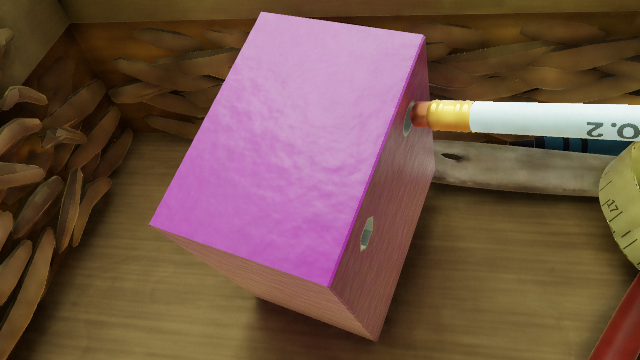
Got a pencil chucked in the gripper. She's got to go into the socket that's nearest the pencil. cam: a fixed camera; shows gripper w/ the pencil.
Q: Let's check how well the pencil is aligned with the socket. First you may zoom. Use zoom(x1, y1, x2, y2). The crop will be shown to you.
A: zoom(360, 30, 530, 200)
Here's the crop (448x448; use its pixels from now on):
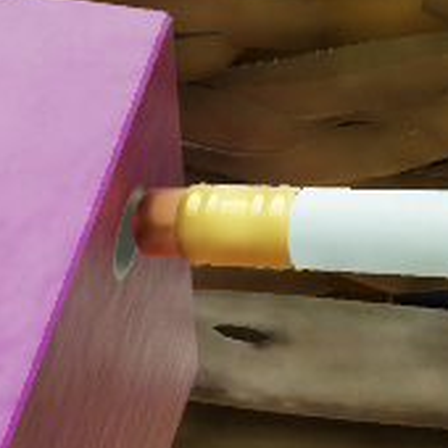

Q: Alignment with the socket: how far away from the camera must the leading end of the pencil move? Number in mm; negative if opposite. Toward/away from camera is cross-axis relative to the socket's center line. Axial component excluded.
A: 2.8

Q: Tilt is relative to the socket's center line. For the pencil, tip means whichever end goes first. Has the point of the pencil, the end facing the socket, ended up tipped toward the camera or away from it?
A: Away from it
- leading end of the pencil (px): x=143, y=222
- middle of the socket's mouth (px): x=129, y=233
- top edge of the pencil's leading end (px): x=146, y=188
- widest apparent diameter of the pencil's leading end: 67 px
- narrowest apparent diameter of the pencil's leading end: 29 px
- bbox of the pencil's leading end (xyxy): [128, 188, 157, 255]
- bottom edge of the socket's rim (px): x=120, y=275
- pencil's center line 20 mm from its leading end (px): x=345, y=230
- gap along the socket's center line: 1.7 mm
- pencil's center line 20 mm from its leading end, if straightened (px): x=348, y=263
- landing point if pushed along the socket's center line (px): x=126, y=219
